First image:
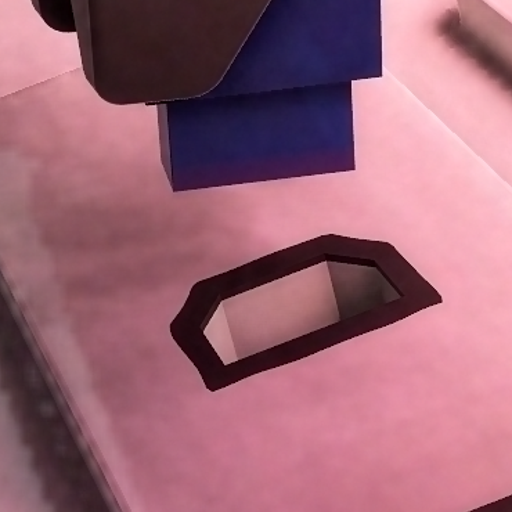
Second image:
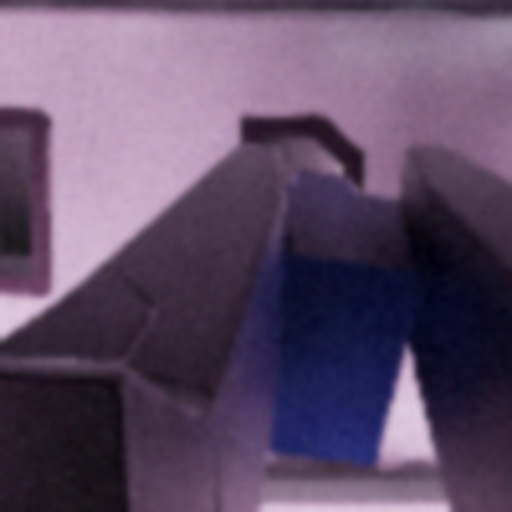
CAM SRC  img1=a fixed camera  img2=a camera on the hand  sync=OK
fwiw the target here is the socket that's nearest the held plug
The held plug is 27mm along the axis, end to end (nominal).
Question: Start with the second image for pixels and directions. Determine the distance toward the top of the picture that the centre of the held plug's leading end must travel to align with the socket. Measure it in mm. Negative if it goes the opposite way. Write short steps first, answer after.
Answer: Leading end at (317, 242), socket at (300, 210)
Gap along the axis ≈ 16.0 mm
Pushed straight in, it lands at (313, 211)
Its miss has a component of 1.3 px toward the bottom of the picture
Scale that way ≈ 7.83 px/mm
Offset = 1.3 / 7.83 = 0.2 mm
So: 0.2
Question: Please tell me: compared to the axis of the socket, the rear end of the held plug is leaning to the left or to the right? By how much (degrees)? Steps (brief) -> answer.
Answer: Leading end at (317, 242)
20 mm back along its center line: (329, 330)
If it were straight, that would be at (322, 294)
The difference has a component of 7.7 px to the right
At about 10.65 px/mm, that's 7.7 / 10.65 = 0.7 mm
Its rear end leans asin(0.7 / 20) = 2° that way, so its leading end points to the left
So: right, 2°
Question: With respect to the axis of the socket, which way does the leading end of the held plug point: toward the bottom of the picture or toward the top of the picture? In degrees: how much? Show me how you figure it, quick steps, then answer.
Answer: Leading end at (317, 242)
20 mm back along its center line: (329, 330)
If it were straight, that would be at (322, 294)
The difference has a component of 37.5 px toward the bottom of the picture
At about 10.0 px/mm, that's 37.5 / 10.0 = 3.8 mm
Its rear end leans asin(3.8 / 20) = 11° that way, so its leading end points toward the top of the picture
So: up, 11°
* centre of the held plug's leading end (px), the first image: (253, 160)
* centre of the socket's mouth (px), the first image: (292, 301)
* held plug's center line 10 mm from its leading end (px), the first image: (248, 65)
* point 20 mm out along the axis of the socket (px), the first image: (250, 134)
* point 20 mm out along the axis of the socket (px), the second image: (303, 250)
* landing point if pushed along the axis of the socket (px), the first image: (287, 291)
